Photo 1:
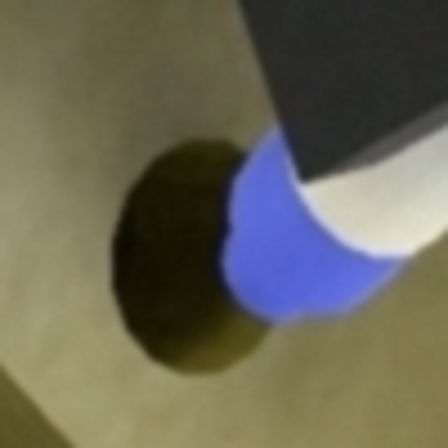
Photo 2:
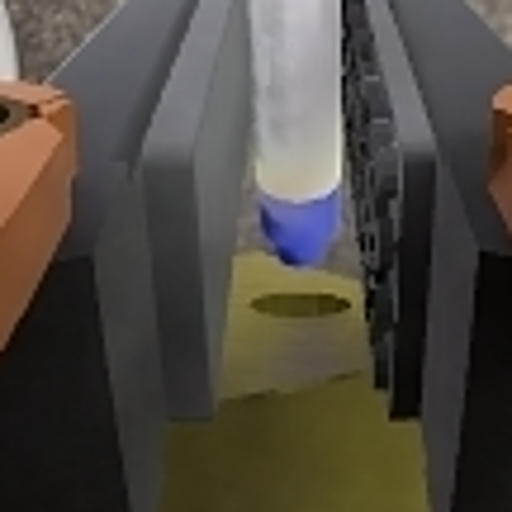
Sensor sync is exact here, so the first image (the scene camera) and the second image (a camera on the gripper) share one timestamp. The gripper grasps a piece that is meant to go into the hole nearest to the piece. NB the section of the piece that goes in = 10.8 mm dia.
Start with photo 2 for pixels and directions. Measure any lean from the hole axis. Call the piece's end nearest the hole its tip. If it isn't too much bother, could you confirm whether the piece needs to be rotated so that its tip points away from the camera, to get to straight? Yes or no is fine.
No

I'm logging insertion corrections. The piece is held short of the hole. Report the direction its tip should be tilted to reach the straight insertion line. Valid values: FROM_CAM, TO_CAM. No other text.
TO_CAM

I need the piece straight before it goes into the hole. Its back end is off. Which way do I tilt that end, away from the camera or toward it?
Away from the camera.
